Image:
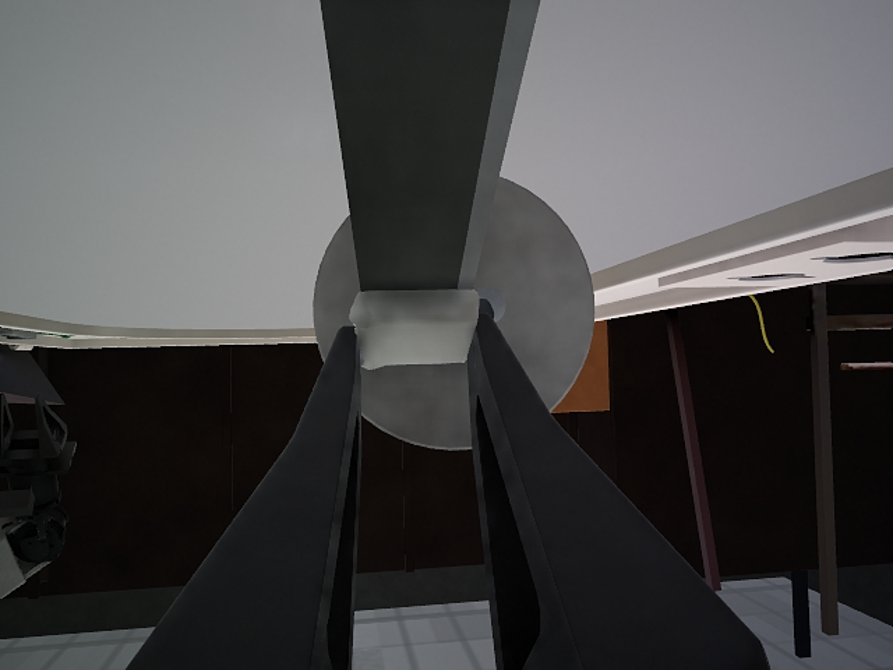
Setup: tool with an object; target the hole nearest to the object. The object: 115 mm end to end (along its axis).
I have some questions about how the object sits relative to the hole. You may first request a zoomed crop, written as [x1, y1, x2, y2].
[130, 110, 590, 570]
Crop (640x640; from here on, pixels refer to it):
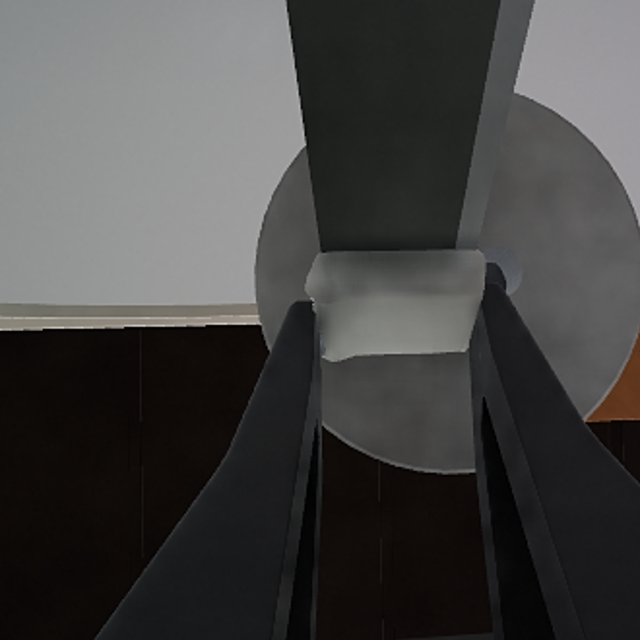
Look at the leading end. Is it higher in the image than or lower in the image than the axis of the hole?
Lower
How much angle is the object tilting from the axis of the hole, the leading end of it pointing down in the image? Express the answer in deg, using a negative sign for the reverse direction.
16.5
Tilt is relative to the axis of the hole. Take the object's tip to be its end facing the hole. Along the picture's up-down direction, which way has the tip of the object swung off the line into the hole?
Downward
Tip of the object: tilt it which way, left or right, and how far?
1.7° to the right
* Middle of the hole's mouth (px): [451, 275]
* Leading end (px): [396, 340]
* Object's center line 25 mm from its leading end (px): [400, 279]
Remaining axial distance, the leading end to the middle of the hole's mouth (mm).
Hard to tell when looking along the axis: about 28 to 47 mm. A side view would help.
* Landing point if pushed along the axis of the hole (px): [399, 343]
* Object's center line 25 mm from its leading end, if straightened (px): [393, 337]
